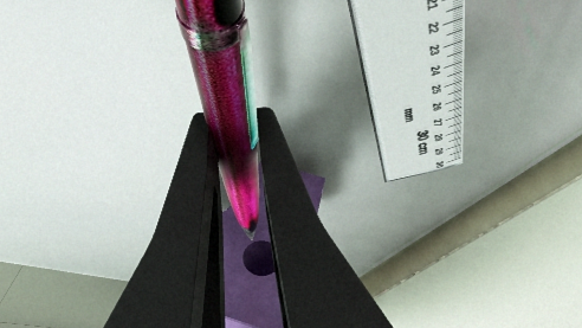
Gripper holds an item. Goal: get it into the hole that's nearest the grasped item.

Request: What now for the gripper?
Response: Tilt the item's rear end 4° right and 12° to the far side, pivoting on its leading end. Move the item 4 mm right and 3 mm to the near side. Then push it straight in.

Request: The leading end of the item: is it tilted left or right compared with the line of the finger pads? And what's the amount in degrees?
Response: 0°

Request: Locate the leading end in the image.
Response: [251, 238]

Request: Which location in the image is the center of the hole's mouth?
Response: [261, 257]

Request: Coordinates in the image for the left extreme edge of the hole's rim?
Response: [242, 256]

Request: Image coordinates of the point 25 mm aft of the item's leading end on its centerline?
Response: [247, 214]

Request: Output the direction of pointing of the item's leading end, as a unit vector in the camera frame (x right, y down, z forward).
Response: [0.02, 0.50, 0.86]

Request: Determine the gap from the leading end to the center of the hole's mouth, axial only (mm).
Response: 7 mm

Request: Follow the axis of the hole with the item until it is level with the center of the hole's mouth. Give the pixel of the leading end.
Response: [251, 248]
